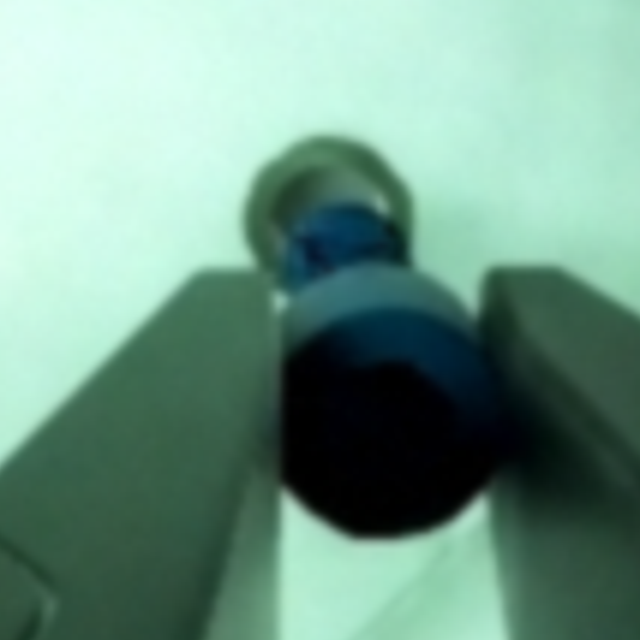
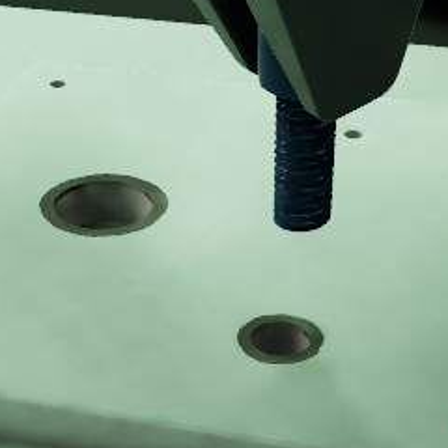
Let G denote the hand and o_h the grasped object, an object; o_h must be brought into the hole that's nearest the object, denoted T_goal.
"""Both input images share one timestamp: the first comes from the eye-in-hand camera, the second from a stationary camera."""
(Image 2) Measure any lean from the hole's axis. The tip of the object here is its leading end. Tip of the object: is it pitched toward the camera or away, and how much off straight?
Away, 3°

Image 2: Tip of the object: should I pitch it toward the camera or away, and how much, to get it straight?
Toward, 3°

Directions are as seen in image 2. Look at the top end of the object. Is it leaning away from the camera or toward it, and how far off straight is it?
Toward the camera, 3 degrees

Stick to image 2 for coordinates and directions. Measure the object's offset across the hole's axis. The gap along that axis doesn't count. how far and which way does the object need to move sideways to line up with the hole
2 mm left

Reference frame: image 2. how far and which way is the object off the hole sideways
2 mm right

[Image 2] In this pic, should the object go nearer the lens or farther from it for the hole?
Nearer

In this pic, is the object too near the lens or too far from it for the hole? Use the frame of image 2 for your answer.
Too far

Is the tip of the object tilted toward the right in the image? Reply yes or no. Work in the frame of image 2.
yes

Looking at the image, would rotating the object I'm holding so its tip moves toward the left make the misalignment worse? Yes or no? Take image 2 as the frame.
No

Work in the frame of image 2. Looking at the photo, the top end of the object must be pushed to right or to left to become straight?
right
